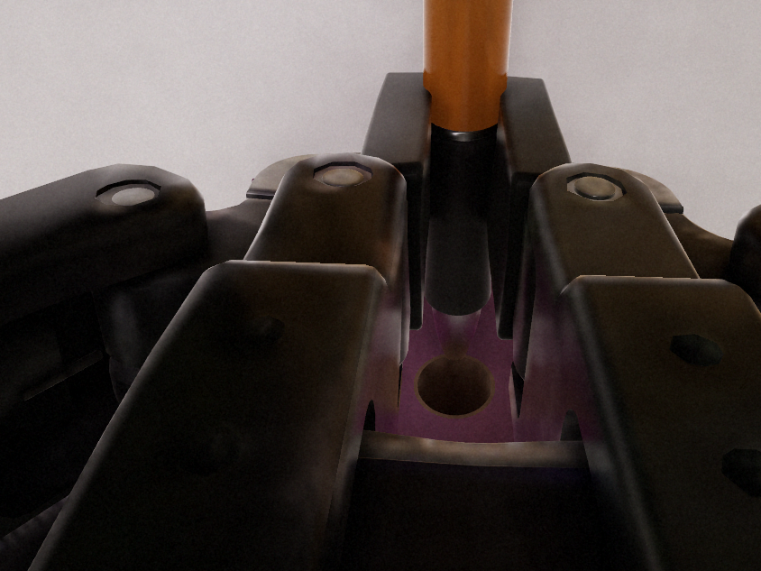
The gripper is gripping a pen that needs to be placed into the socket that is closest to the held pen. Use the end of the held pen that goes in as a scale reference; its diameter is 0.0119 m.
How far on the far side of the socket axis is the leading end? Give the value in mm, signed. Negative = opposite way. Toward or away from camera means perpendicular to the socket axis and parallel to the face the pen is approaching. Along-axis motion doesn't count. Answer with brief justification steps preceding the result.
Leading end at [454, 354], socket at [454, 384]
Gap along the axis ≈ 4.3 mm
Pushed straight in, it lands at [454, 369]
Its miss has a component of 15.5 px farther from the camera
Scale that way ≈ 4.09 px/mm
Offset = 15.5 / 4.09 = 3.8 mm
Answer: +3.8
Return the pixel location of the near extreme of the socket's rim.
[453, 415]
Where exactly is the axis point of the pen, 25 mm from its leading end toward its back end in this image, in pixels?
[458, 258]
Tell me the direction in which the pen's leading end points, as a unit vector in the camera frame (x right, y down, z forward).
[-0.01, 0.76, 0.65]
